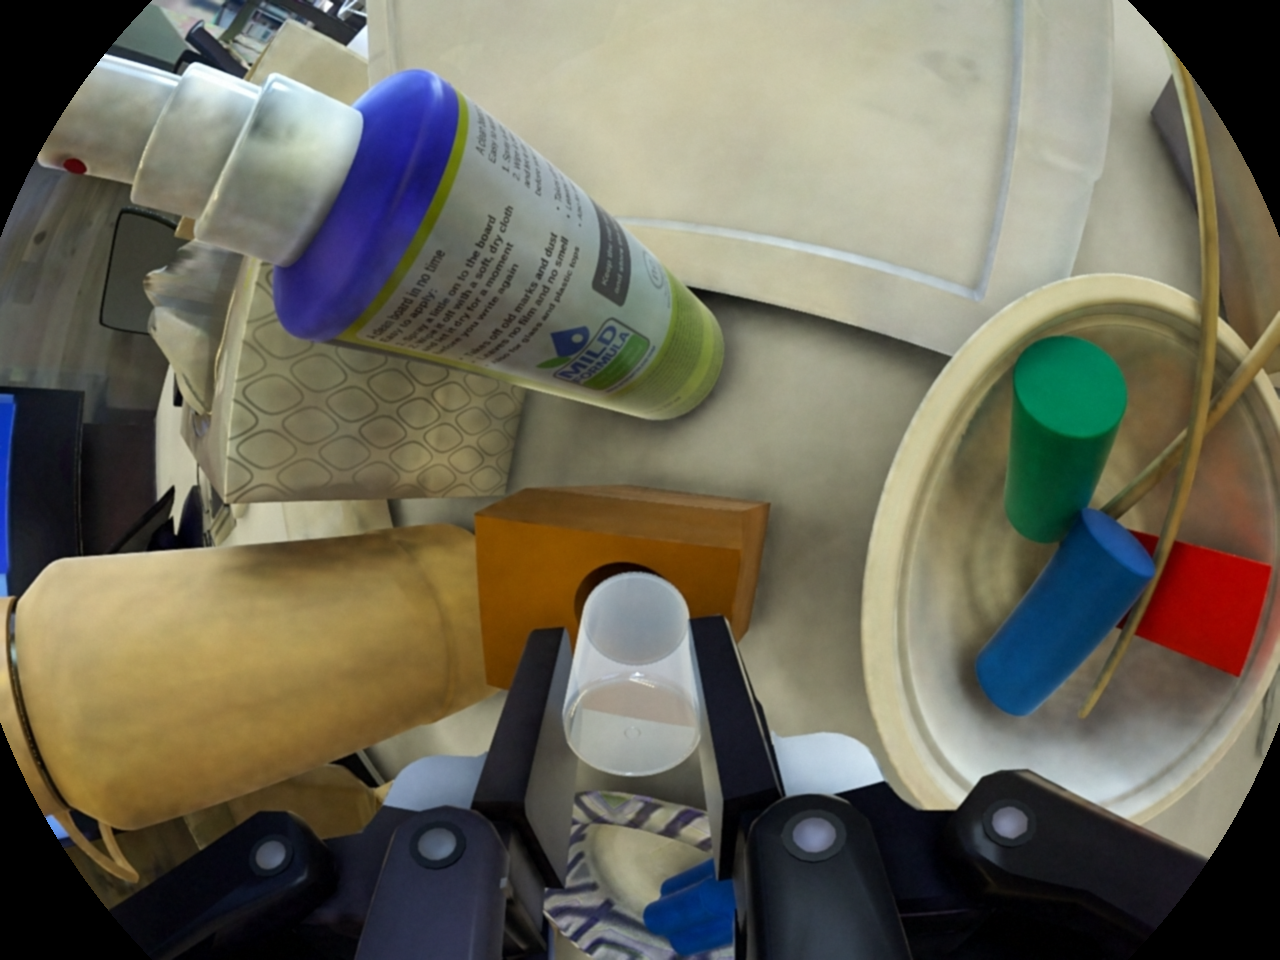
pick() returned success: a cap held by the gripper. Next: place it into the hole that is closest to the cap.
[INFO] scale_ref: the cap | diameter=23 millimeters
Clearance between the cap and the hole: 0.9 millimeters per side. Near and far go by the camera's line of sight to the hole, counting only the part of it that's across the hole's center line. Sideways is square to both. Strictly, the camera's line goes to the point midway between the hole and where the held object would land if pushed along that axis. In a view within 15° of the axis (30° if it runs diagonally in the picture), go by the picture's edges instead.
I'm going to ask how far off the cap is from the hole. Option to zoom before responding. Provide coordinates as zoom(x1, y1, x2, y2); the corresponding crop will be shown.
zoom(470, 490, 760, 780)
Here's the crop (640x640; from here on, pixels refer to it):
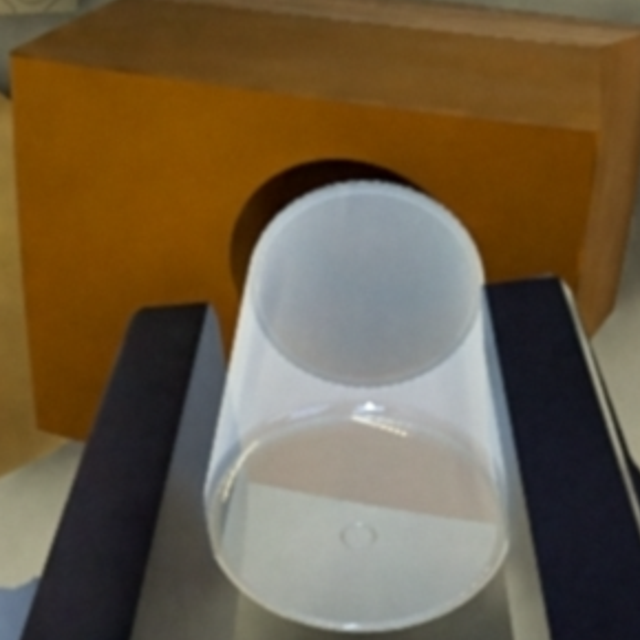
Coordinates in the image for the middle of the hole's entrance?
(347, 273)
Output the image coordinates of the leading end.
(365, 289)
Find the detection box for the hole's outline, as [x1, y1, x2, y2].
[229, 159, 469, 376]
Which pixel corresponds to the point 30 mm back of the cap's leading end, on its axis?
(360, 475)
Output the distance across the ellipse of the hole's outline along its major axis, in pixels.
245 px
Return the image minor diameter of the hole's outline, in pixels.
210 px
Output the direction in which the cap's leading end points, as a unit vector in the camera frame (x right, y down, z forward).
[0.01, -0.18, 0.98]
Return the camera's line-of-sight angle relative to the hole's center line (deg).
30°
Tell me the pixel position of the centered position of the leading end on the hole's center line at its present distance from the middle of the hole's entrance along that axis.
(341, 283)
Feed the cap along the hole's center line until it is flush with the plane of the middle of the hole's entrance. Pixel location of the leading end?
(370, 278)
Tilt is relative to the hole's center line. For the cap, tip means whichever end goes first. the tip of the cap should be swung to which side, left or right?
right
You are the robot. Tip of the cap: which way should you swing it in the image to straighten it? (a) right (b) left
a
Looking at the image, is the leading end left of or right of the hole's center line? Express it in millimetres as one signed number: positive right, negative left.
2.4
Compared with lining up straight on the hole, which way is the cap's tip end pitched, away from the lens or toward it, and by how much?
Away from the lens, 5°
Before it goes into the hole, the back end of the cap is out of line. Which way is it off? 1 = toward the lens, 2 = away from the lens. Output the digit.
1
